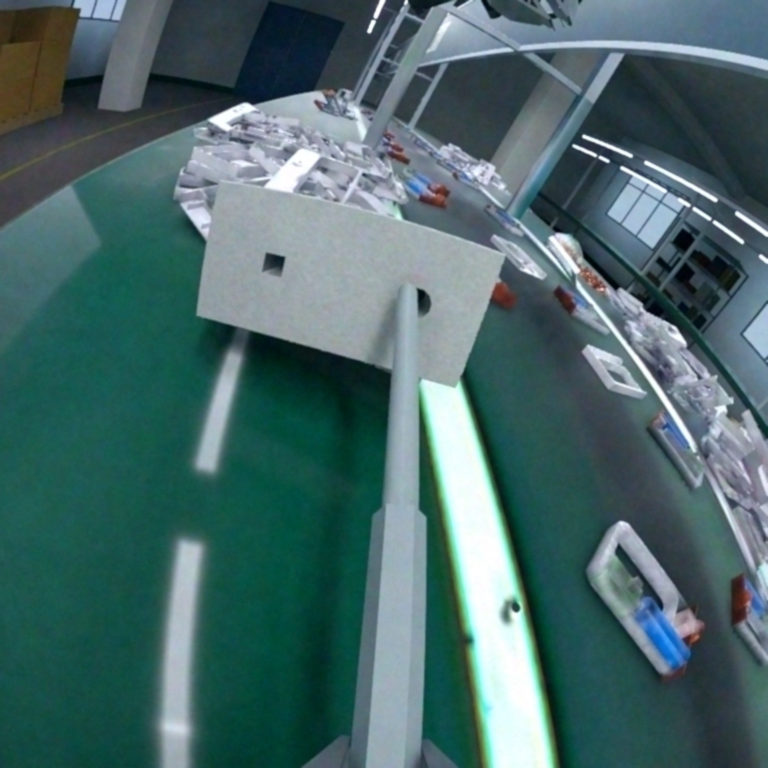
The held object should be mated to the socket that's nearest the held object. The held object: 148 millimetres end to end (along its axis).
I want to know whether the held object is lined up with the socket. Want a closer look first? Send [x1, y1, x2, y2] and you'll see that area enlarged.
[330, 250, 460, 380]
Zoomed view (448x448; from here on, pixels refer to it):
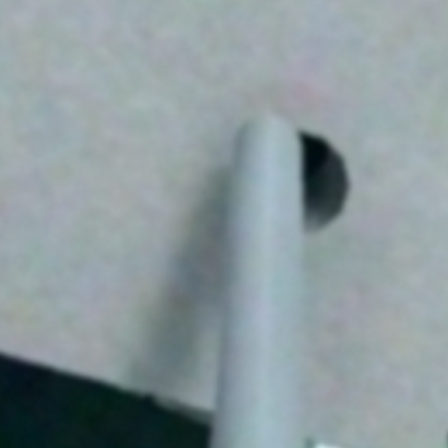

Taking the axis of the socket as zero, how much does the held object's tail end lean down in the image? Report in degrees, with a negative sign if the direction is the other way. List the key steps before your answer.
Leading end at (266, 144)
30 mm back along its center line: (262, 302)
If it were straight, that would be at (272, 206)
The difference has a component of 100.6 px down in the image
At about 11.4 px/mm, that's 100.6 / 11.4 = 8.8 mm
Its tail end leans asin(8.8 / 30) = 17° that way, so its leading end points up in the image
So: 17

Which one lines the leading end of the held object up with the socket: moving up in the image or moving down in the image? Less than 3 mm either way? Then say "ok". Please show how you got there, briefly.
Leading end at (266, 144), socket at (294, 183)
Gap along the axis ≈ 6.9 mm
Pushed straight in, it lands at (265, 133)
Its miss has a component of 49.9 px up in the image
Scale that way ≈ 8.81 px/mm
Offset = 49.9 / 8.81 = 5.7 mm
So: down

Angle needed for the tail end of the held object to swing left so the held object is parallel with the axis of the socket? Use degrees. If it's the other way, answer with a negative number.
-1

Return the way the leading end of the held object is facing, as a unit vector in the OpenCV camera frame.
[0.06, -0.65, 0.75]
